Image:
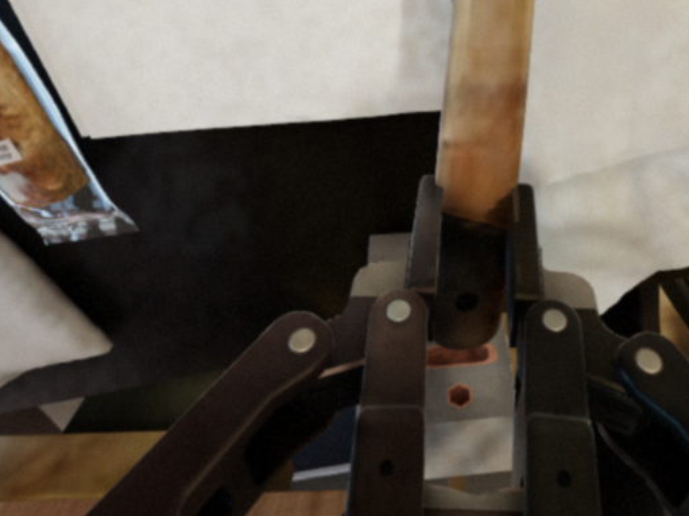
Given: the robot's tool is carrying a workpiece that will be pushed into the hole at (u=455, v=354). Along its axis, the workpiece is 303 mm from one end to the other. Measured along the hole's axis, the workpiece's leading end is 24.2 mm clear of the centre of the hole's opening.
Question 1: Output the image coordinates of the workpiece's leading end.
(461, 341)
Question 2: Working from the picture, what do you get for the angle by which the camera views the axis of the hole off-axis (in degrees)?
37
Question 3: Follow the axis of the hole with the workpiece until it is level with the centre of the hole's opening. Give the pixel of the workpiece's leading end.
(461, 389)
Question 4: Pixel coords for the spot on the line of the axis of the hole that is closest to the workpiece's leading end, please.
(455, 306)
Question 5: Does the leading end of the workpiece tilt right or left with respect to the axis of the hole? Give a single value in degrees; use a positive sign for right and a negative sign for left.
-3
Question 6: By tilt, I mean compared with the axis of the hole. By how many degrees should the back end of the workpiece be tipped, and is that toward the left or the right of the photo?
3°, toward the left.
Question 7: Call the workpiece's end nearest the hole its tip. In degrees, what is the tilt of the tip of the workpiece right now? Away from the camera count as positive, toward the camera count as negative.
-2°
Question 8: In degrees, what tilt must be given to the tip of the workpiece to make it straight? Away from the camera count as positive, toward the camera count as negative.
+2°
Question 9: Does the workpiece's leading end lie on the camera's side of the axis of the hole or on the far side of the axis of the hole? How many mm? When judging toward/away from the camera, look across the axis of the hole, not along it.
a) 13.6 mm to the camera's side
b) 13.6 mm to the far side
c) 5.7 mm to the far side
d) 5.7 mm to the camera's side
a
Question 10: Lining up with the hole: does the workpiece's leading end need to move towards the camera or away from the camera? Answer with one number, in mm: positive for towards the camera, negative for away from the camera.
-13.6
